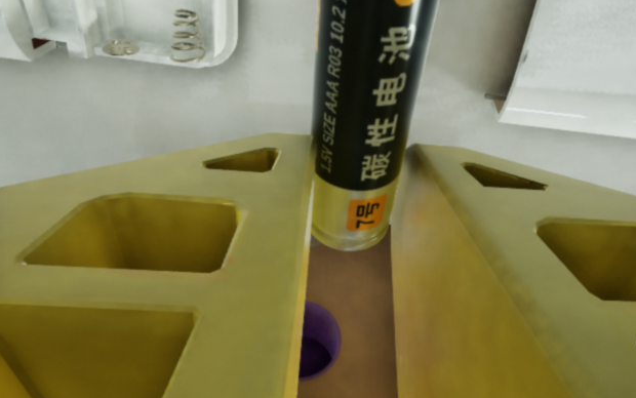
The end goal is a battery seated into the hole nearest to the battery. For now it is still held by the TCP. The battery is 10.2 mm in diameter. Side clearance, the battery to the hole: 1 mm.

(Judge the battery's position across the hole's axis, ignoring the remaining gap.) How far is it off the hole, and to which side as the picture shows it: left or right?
5.7 mm to the right
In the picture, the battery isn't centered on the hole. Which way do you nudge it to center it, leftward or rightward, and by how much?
Leftward, 5.7 mm
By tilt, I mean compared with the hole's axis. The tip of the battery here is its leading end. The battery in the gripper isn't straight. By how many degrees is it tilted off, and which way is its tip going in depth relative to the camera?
9°, tip toward the camera
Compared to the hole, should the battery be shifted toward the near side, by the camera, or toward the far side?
Toward the near side, 5.1 mm.
